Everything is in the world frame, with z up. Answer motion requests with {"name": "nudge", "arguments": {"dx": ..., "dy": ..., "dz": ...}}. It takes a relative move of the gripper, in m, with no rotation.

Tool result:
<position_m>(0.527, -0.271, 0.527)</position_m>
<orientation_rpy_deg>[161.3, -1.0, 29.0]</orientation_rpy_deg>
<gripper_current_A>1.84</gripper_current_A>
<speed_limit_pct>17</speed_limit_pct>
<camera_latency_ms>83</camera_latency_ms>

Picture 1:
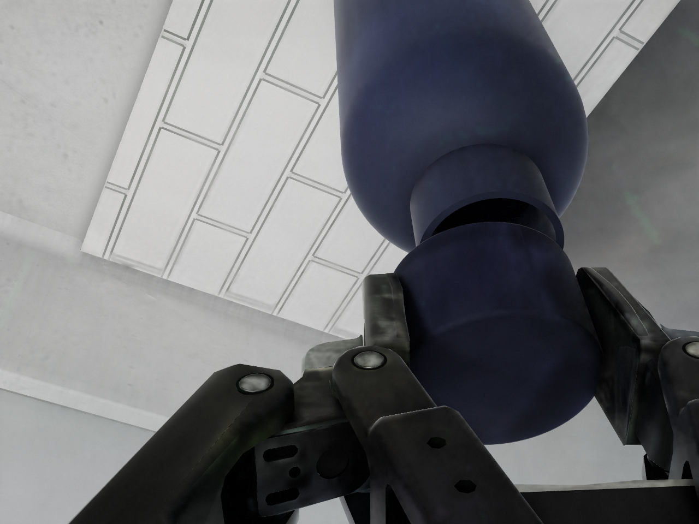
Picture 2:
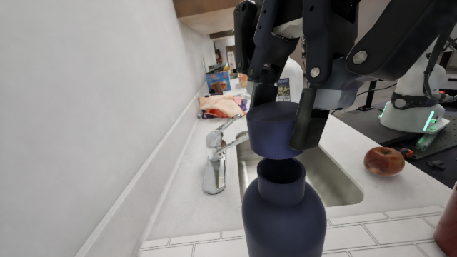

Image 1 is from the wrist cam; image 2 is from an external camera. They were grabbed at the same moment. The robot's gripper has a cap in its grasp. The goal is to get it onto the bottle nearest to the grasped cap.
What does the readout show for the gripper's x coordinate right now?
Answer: 0.527 m
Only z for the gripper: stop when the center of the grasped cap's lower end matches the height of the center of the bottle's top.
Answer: {"name": "nudge", "arguments": {"dx": 0.000, "dy": 0.000, "dz": -0.019}}
